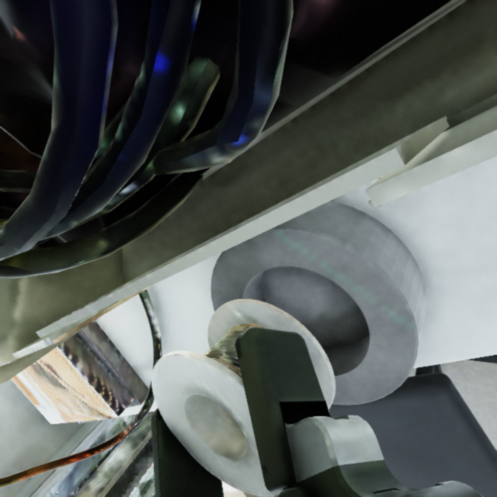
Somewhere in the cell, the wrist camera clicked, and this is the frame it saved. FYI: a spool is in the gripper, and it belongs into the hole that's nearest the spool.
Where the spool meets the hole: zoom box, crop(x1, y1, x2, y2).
crop(160, 217, 440, 497)
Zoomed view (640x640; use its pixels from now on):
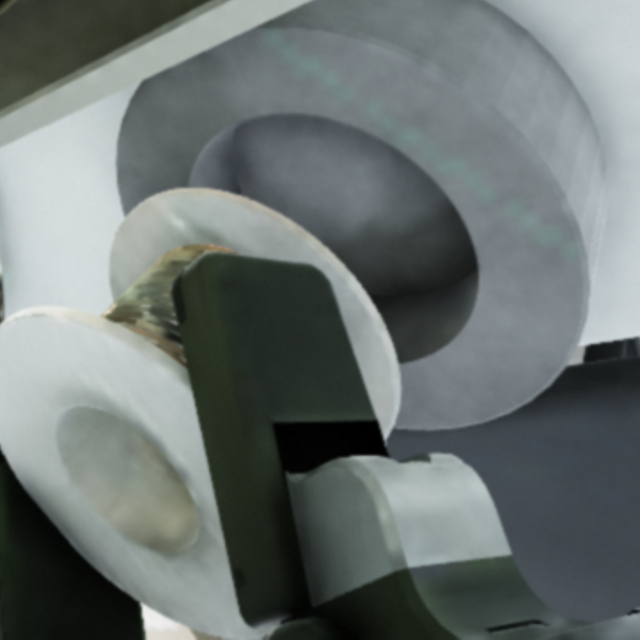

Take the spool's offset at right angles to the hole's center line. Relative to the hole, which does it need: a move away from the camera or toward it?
toward

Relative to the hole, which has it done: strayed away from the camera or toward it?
away

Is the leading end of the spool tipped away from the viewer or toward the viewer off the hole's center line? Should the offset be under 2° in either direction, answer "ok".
ok

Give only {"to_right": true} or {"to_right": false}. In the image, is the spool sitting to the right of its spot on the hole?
{"to_right": false}

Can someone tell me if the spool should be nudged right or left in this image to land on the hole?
It should be nudged right.

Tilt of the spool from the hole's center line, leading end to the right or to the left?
Right

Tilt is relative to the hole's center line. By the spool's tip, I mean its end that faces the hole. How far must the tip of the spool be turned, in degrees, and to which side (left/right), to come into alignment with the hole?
6 degrees, left

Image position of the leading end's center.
(244, 330)

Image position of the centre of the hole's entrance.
(321, 246)

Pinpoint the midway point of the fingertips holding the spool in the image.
(131, 343)

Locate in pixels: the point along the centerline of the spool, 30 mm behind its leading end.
(128, 474)

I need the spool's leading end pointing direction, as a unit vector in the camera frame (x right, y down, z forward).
[0.54, -0.40, 0.74]

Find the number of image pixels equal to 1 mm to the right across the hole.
6.0

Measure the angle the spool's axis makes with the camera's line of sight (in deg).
52°

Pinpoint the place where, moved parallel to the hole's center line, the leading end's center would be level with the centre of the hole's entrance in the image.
(294, 250)

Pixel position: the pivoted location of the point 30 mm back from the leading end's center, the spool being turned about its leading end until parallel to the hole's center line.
(145, 489)
